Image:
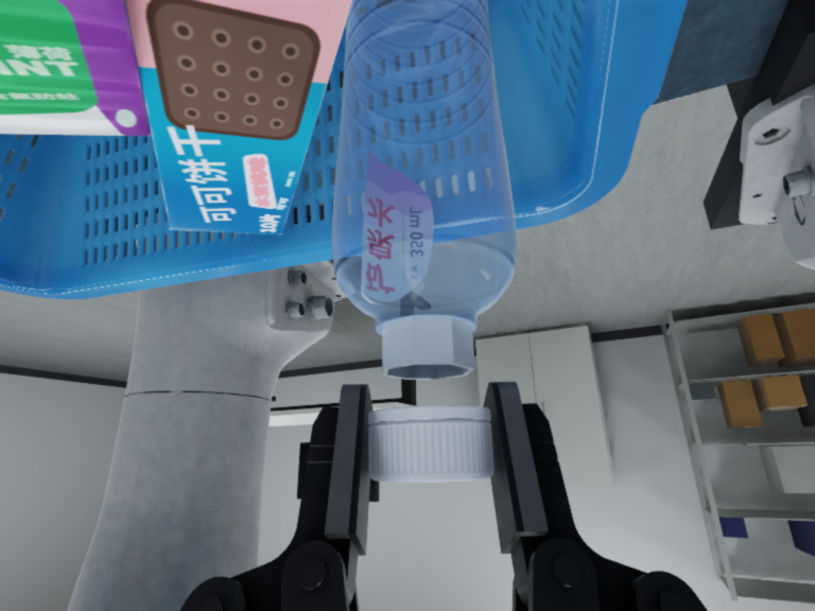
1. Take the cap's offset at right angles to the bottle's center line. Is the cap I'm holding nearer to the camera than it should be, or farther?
It's nearer than it should be.
